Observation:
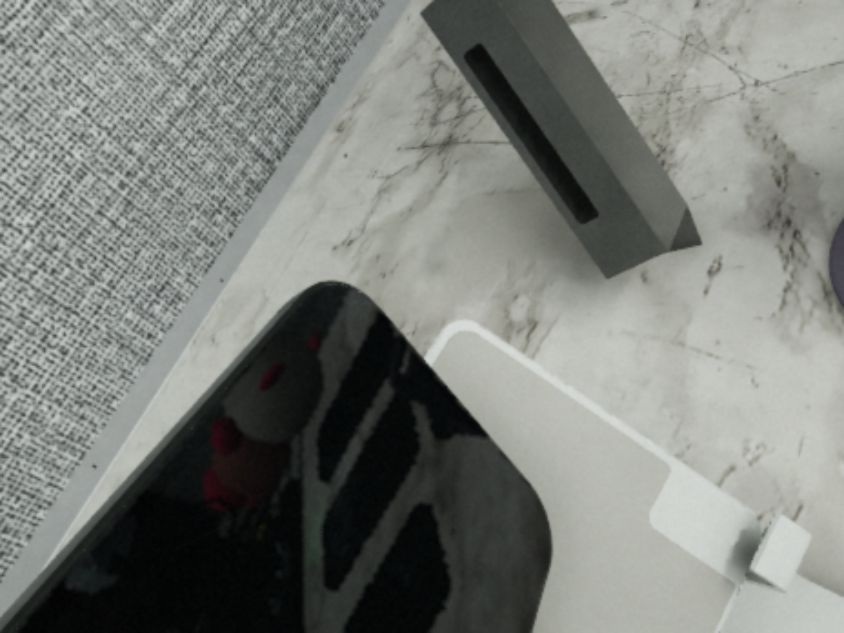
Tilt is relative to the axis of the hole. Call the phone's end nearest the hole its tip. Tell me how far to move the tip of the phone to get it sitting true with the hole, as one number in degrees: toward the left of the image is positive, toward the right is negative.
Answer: -4.6°
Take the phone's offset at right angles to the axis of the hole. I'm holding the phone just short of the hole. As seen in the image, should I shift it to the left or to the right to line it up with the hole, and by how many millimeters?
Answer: To the left, 28.4 mm
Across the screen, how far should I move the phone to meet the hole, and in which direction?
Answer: 28.4 mm to the left
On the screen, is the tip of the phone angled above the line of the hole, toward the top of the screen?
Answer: Yes
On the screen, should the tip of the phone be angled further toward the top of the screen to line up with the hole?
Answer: No
